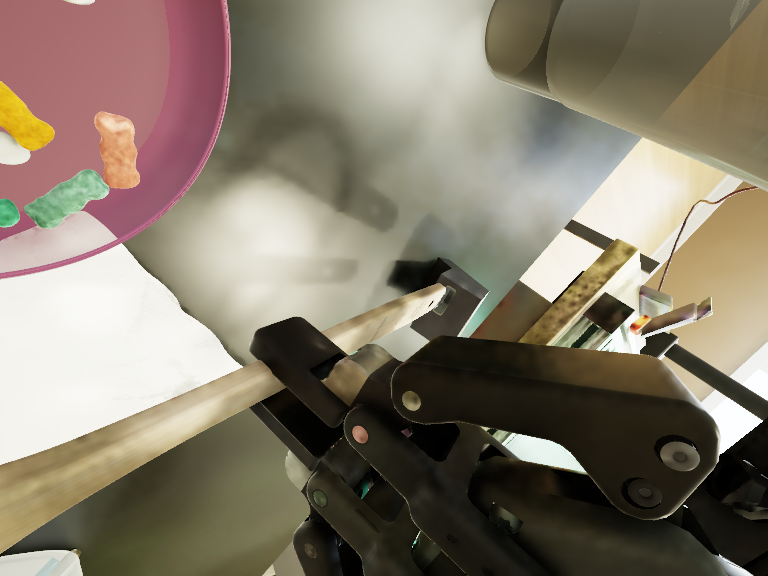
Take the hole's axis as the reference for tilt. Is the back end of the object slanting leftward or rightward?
It slants leftward.
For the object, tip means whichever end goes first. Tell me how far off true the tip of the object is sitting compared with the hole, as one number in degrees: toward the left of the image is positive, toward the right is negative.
-3.9°
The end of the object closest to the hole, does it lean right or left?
It leans right.
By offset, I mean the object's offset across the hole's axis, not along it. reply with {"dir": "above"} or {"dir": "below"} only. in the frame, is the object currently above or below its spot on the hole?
{"dir": "above"}
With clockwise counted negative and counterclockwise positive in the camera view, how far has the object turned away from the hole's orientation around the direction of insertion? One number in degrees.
-3.3°
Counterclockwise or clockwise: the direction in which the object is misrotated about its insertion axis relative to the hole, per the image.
clockwise
